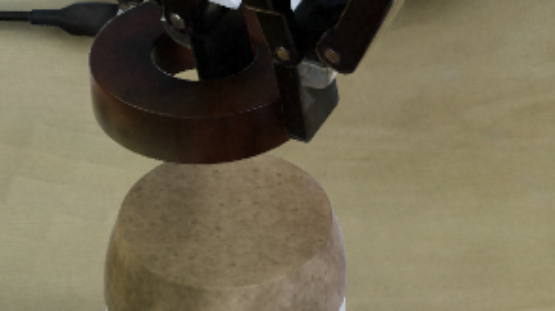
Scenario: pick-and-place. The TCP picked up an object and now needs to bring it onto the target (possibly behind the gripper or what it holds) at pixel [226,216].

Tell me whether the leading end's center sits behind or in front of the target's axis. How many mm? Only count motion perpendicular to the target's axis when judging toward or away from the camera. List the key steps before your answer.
Leading end at [206, 97], target at [226, 216]
Gap along the axis ≈ 62.8 mm
Pushed straight on, it lands at [207, 239]
Its miss has a component of 23.3 px toward the viewer
Scale that way ≈ 1.92 px/mm
Offset = 23.3 / 1.92 = 12.1 mm
Answer: in front, 12.1 mm
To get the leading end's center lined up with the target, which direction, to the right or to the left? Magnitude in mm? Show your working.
Leading end at [206, 97], target at [226, 216]
Gap along the axis ≈ 62.8 mm
Pushed straight on, it lands at [207, 239]
Its miss has a component of 18.8 px to the left
Scale that way ≈ 2.86 px/mm
Offset = 18.8 / 2.86 = 6.6 mm
Answer: right, 6.6 mm
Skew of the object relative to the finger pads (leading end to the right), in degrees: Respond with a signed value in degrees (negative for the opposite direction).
-1
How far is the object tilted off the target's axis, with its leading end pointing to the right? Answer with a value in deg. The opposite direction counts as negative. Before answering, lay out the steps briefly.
Leading end at [206, 97]
10 mm back along its center line: [205, 72]
If it were straight, that would be at [206, 74]
The difference has a component of 0.8 px to the left
At about 3.05 px/mm, that's 0.8 / 3.05 = 0.3 mm
Its rear end leans asin(0.3 / 10) = 2° that way, so its leading end points to the right
Answer: 2
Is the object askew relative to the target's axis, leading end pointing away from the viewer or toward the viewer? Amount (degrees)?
toward, 4°
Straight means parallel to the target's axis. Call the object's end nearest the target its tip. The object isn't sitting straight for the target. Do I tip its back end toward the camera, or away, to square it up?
Toward
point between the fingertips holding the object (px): [273, 108]
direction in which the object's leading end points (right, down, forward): [-0.02, 0.87, 0.49]
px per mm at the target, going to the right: 2.8
